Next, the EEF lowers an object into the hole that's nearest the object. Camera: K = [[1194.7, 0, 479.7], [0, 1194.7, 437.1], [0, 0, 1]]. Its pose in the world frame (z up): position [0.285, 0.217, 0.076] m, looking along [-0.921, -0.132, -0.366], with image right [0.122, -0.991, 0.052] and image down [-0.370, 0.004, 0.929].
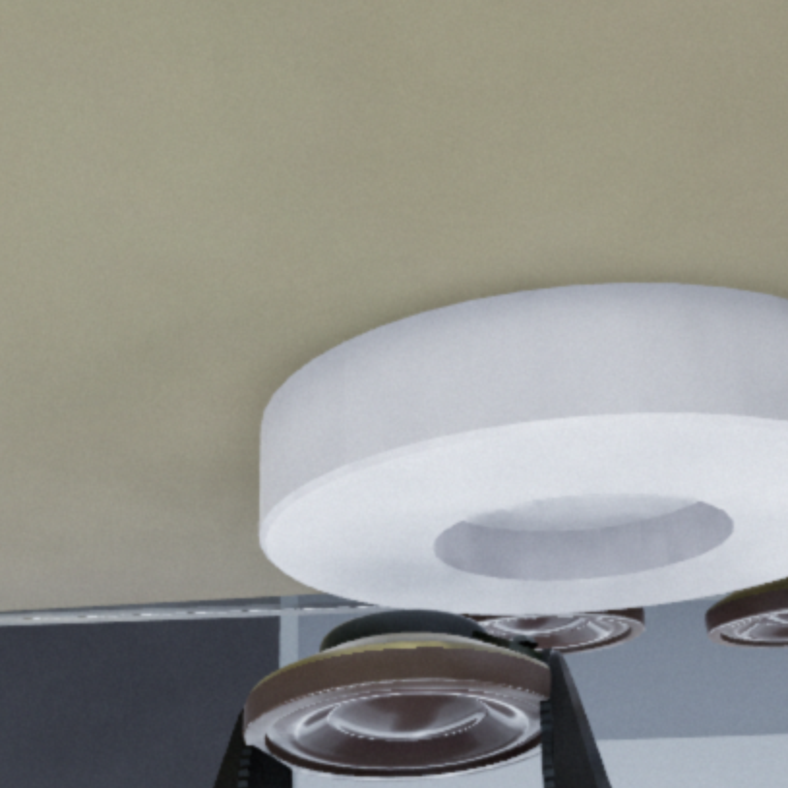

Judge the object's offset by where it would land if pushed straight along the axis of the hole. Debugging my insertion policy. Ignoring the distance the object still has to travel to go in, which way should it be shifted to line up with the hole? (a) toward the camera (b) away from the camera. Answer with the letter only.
b

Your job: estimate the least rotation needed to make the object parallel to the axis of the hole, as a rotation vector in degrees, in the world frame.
[1, -10, 0]

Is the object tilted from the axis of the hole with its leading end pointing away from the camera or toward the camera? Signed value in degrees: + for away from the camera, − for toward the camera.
+10

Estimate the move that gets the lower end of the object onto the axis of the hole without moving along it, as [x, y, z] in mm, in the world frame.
[1.4, -19.6, 0.0]

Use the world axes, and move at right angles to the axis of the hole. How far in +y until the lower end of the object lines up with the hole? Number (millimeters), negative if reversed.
-19.6

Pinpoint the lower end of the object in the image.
(406, 639)

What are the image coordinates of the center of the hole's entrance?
(582, 541)

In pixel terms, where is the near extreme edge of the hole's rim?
(591, 493)

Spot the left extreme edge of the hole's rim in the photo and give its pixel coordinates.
(432, 550)

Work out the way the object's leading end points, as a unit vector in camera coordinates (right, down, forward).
[-0.06, -0.85, 0.52]

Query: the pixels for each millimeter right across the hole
9.1

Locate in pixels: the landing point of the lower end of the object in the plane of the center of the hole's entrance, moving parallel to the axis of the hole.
(403, 548)

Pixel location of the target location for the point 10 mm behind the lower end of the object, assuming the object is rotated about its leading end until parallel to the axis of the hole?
(408, 736)
